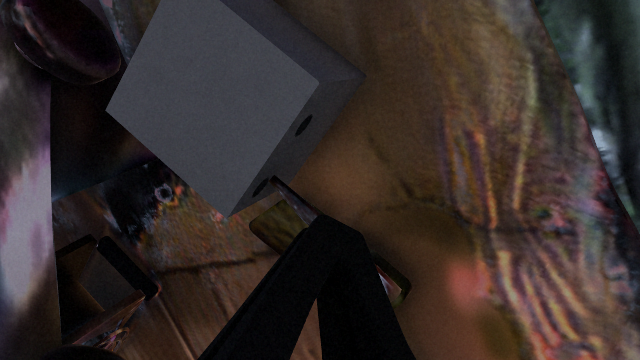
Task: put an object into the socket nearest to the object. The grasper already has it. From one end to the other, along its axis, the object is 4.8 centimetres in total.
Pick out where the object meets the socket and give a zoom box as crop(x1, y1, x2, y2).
crop(220, 120, 330, 230)
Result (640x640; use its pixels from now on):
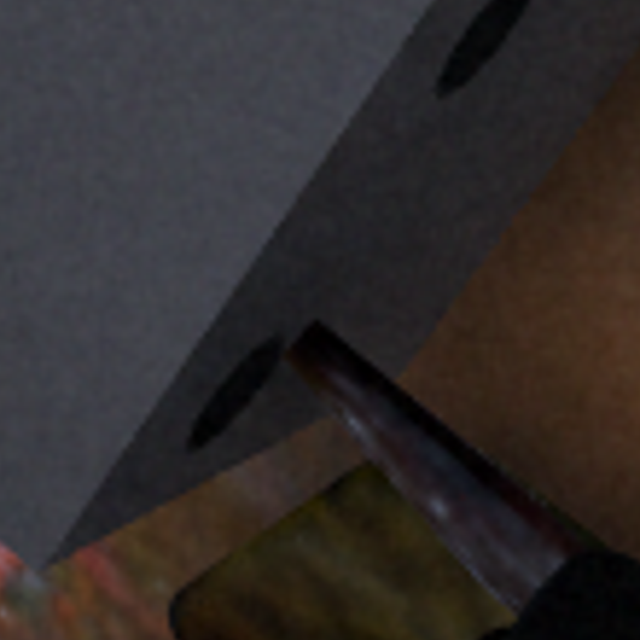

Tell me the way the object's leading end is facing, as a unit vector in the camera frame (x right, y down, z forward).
[-0.72, -0.69, -0.04]

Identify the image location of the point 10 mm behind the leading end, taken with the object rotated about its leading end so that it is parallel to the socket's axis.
(454, 472)

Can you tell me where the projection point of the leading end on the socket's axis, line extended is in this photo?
(251, 407)

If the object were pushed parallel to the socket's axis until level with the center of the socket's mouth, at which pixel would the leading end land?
(281, 322)

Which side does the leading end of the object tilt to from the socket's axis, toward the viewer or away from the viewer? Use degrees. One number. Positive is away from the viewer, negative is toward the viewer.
-10.9

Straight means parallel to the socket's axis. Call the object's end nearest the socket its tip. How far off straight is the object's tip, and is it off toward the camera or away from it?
10.9°, toward the camera

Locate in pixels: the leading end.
(297, 335)

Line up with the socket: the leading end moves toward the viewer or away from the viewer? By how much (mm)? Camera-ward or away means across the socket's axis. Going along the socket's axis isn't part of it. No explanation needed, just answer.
2.8 mm away

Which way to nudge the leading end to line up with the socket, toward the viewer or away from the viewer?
away

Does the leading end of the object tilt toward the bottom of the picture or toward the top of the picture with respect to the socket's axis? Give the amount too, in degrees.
2.8° up

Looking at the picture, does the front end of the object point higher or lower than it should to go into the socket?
higher

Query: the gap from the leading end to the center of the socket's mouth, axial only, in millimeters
1.0

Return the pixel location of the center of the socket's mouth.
(235, 393)

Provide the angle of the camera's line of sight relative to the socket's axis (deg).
77.5
